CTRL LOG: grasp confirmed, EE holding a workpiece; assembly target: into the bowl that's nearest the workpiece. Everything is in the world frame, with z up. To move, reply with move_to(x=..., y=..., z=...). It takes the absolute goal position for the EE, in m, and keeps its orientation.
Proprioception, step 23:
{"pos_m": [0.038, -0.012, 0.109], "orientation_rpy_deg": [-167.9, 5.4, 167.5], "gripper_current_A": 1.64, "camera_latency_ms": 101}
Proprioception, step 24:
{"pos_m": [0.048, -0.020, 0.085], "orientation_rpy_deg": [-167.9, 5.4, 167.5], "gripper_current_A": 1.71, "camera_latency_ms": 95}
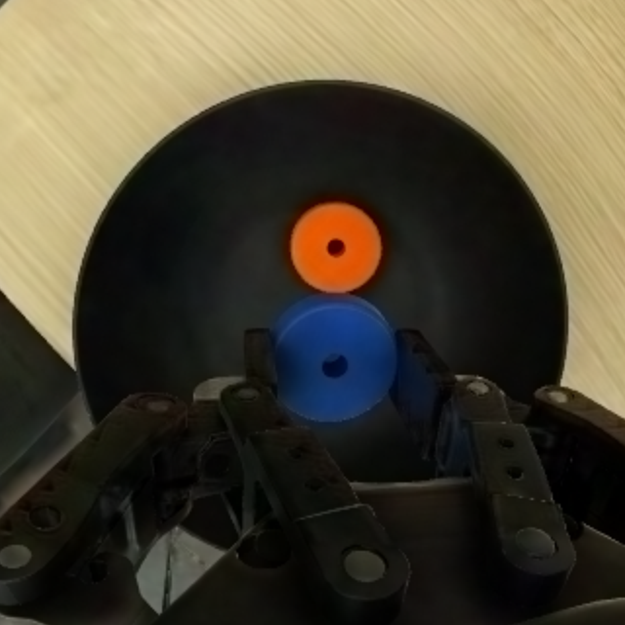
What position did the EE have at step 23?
[0.038, -0.012, 0.109]
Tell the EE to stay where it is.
move_to(x=0.048, y=-0.020, z=0.085)
